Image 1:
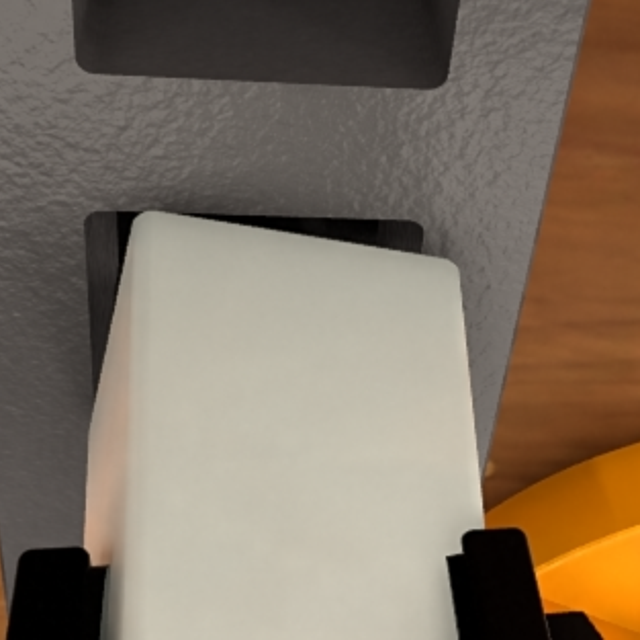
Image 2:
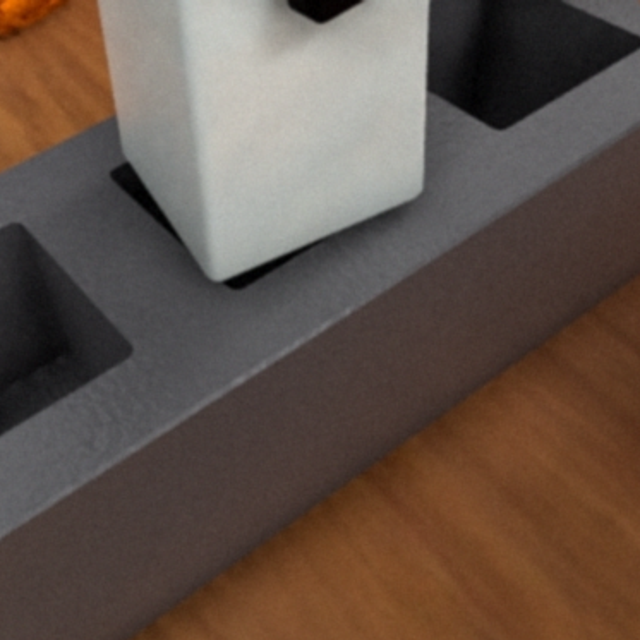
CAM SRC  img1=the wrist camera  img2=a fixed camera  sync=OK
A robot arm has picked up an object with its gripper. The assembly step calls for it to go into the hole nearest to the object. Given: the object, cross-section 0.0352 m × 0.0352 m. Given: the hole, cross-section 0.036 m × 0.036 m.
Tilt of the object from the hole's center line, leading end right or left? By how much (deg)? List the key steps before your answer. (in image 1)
Leading end at (267, 348)
30 mm back along its center line: (272, 570)
If it were straight, that would be at (270, 568)
The difference has a component of 2.6 px right
At about 10.58 px/mm, that's 2.6 / 10.58 = 0.2 mm
Its tail end leans asin(0.2 / 30) = 0° that way
Answer: 0°
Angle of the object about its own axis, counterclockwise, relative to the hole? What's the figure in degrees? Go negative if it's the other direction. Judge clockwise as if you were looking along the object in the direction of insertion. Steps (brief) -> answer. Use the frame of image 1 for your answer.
Across its leading end, its midline runs from (110, 326) to (414, 369)
Matched to the hole, that would run from (108, 347) to (420, 350)
So it's rolled about 10° clockwise
Answer: -10
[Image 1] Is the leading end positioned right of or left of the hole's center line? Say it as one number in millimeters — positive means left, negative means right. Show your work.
Leading end at (267, 348), hole at (251, 340)
Gap along the axis ≈ 1.4 mm
Pushed straight in, it lands at (267, 339)
Its miss has a component of 15.6 px right
Scale that way ≈ 8.81 px/mm
Offset = 15.6 / 8.81 = 1.8 mm
Answer: -1.8
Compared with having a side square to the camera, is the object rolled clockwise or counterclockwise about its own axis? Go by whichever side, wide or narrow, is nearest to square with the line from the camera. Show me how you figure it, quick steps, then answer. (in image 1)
Across its leading end, its midline runs from (110, 326) to (414, 369)
Square to the camera, that would run from (109, 354) to (421, 343)
So it's rolled about 14° clockwise
Answer: clockwise
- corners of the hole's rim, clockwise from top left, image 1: (83, 209), (426, 220), (391, 448), (96, 447)
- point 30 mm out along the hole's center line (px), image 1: (251, 556)
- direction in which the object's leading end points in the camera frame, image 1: [-0.10, -0.63, 0.77]
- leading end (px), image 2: (265, 173)
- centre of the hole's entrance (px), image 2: (258, 176)
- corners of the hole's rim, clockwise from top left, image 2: (105, 173), (277, 81), (423, 179), (234, 293)
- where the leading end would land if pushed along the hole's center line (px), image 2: (266, 181)
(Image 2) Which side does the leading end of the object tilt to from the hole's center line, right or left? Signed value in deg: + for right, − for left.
0
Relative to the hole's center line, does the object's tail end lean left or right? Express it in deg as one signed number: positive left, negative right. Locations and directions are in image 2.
0
